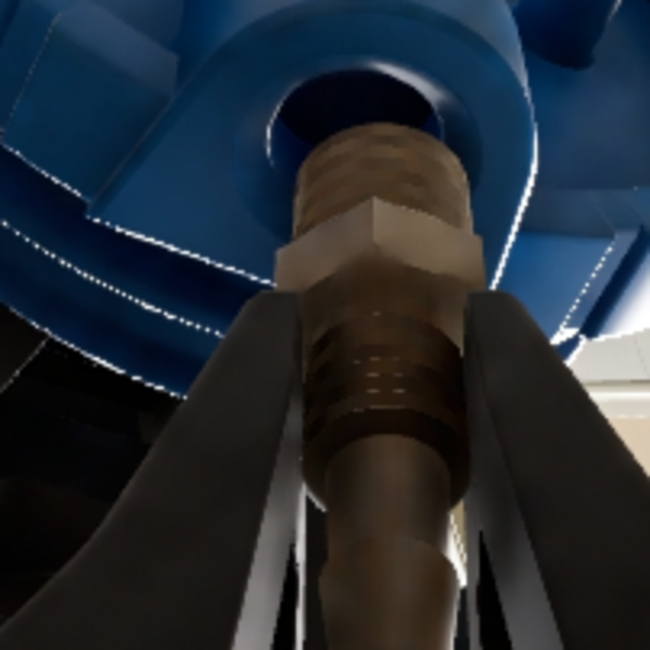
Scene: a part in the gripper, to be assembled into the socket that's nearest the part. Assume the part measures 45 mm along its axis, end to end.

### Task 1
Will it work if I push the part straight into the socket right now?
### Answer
No. Shift the part 0.19 cm to the left and 0.23 cm nearer to the camera. Then slide it straight in.
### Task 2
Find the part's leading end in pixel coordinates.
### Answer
[381, 189]
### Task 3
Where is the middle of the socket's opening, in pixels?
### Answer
[355, 159]
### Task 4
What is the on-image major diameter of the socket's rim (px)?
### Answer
224
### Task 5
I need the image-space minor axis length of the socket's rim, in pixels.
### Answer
185
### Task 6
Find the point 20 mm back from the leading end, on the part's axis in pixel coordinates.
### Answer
[385, 373]
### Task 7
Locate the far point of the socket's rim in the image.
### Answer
[359, 249]
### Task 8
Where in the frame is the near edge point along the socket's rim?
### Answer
[352, 63]
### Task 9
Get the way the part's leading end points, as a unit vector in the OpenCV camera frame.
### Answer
[0.02, -0.48, 0.88]
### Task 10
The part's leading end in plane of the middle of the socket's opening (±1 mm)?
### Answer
yes
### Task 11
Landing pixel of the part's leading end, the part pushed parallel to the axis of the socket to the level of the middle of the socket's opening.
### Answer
[381, 182]
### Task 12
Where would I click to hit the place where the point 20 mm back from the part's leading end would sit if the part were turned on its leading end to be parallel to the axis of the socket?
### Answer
[389, 367]
